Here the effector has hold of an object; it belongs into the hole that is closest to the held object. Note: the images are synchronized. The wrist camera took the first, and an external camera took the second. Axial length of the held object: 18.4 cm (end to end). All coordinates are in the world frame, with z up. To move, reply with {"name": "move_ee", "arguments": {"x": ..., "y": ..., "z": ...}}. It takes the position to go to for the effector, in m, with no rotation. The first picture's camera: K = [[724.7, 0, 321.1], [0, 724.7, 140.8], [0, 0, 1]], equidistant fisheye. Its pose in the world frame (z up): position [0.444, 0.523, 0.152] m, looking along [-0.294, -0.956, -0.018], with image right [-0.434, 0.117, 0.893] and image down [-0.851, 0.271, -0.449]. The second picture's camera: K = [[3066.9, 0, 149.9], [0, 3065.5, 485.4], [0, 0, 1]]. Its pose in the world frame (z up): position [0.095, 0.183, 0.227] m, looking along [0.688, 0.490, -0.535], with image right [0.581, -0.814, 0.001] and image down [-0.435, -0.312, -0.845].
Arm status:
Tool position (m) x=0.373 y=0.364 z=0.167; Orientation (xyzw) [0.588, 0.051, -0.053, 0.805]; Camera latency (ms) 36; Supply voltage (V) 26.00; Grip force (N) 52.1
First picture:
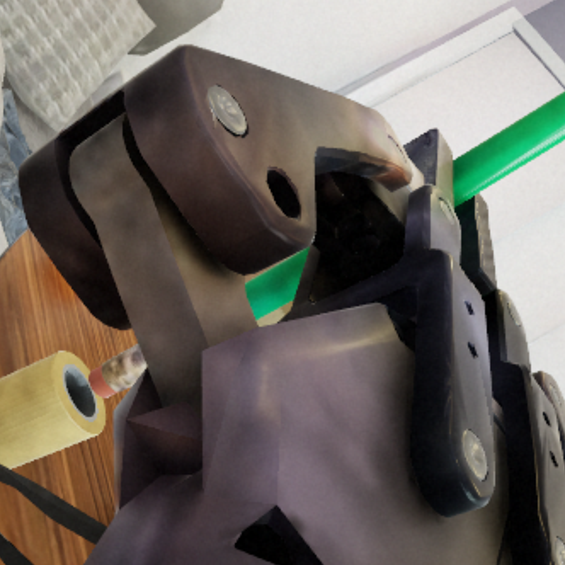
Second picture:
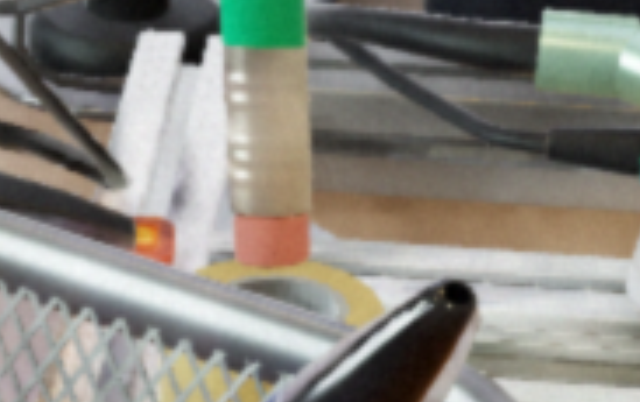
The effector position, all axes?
x=0.373 y=0.364 z=0.167
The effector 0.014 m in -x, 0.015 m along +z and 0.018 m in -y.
{"name": "move_ee", "arguments": {"x": 0.359, "y": 0.346, "z": 0.182}}
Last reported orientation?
[0.588, 0.051, -0.053, 0.805]
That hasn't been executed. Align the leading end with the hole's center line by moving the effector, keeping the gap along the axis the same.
{"name": "move_ee", "arguments": {"x": 0.373, "y": 0.364, "z": 0.167}}
